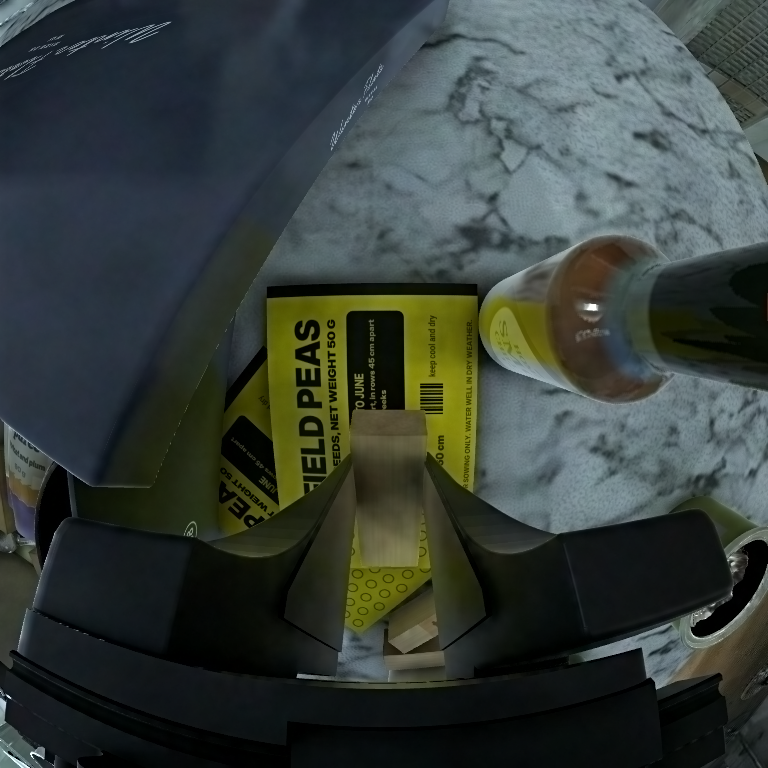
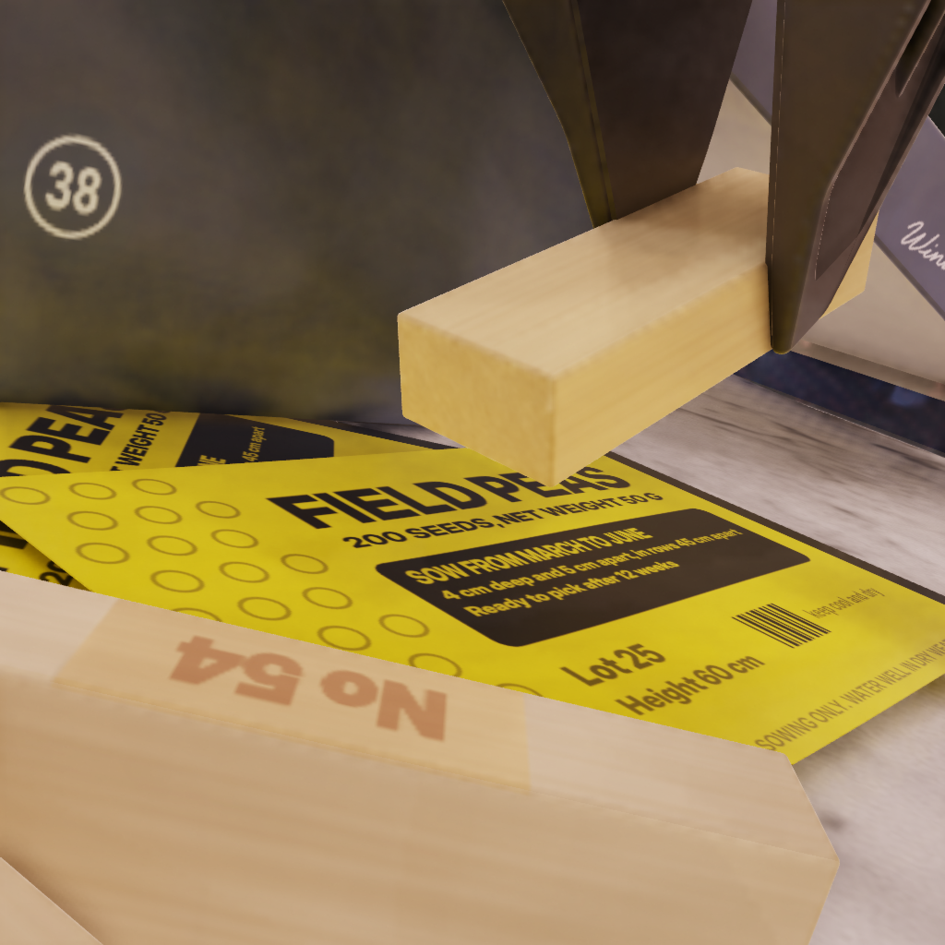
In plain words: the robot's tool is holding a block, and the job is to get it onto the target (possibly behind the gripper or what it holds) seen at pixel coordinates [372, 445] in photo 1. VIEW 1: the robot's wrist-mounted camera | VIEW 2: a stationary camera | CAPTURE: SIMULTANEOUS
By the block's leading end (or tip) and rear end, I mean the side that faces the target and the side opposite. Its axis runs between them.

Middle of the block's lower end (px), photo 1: (389, 486)
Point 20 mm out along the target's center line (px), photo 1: (369, 457)
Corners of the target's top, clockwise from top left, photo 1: (265, 298), (477, 292), (468, 567), (286, 565)
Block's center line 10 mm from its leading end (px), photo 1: (389, 504)
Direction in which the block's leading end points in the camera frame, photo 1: [0.02, -0.50, 0.87]
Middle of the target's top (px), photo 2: (556, 569)
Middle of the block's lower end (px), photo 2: (655, 349)
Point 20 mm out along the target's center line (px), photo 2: (590, 451)
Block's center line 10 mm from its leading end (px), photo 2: (660, 283)
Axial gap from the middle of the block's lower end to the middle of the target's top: 39.1 mm
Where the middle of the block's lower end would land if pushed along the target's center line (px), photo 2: (580, 599)
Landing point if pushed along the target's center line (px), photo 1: (391, 456)
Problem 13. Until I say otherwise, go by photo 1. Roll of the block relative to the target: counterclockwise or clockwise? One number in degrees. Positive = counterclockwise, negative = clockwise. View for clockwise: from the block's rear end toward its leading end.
-1
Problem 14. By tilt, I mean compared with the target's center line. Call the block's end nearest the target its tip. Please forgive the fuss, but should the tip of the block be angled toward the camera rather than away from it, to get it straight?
No
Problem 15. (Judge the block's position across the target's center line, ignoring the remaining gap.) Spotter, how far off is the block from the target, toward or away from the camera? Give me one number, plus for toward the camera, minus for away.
-4.6 mm
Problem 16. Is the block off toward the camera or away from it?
away
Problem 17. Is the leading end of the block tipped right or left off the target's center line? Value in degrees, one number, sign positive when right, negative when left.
-3
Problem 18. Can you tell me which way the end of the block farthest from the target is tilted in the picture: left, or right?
Right
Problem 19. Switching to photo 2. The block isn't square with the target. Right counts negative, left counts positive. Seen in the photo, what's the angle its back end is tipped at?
11°
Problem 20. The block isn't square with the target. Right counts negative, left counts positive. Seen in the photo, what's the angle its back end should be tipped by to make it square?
-11°
